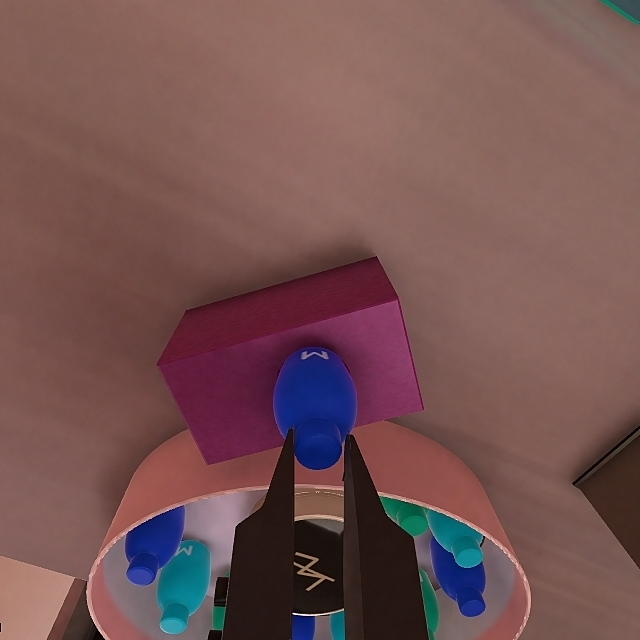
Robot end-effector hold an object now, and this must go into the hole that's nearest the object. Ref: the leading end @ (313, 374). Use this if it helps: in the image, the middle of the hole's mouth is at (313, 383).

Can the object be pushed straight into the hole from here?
Not yet. Move the object 0.005 m away from the camera. Then push it straight in.
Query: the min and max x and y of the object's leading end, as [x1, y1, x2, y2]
[280, 345, 346, 401]
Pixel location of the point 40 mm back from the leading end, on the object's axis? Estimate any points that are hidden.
(318, 450)
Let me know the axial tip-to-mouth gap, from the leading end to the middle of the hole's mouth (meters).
0.001 m
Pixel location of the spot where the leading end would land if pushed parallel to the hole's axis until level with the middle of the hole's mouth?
(313, 372)
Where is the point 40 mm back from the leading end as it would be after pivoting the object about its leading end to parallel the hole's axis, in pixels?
(317, 449)
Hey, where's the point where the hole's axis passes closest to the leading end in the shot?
(313, 385)
